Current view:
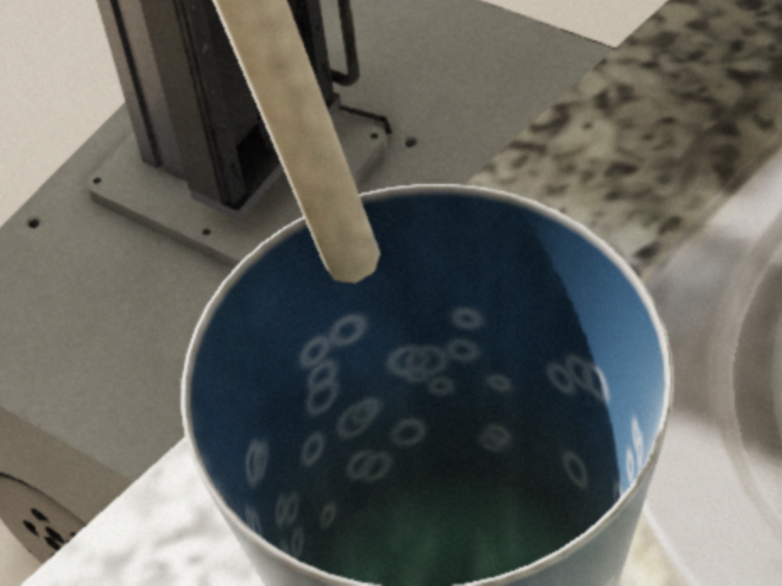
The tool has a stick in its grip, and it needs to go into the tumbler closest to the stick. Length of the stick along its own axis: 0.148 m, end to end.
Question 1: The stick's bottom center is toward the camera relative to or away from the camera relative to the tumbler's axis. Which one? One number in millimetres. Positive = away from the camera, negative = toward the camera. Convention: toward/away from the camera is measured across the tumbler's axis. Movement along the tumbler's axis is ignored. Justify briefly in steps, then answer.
Bottom at (352, 259), tumbler at (424, 367)
Gap along the axis ≈ 5.3 mm
Pushed straight in, it lands at (355, 276)
Its miss has a component of 99.5 px away from the camera
Scale that way ≈ 4.28 px/mm
Offset = 99.5 / 4.28 = 23.2 mm
Final answer: 23.2

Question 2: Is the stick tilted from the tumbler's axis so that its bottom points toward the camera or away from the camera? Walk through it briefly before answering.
Bottom at (352, 259)
50 mm back along its center line: (287, 95)
If it were straight, that would be at (322, 72)
The difference has a component of 15.5 px toward the camera
At about 4.15 px/mm, that's 15.5 / 4.15 = 3.7 mm
Its upper end leans asin(3.7 / 50) = 4° that way, so its bottom points away from the camera
Final answer: Away

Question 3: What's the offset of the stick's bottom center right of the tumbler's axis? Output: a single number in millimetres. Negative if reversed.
-10.6

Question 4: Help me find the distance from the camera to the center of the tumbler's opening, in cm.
30.0 cm

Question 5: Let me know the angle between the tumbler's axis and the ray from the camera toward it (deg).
35°

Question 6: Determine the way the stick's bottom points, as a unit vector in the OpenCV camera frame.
[0.20, 0.62, 0.76]

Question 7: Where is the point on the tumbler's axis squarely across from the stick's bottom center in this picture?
(422, 350)

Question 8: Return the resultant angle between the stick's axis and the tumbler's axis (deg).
8°
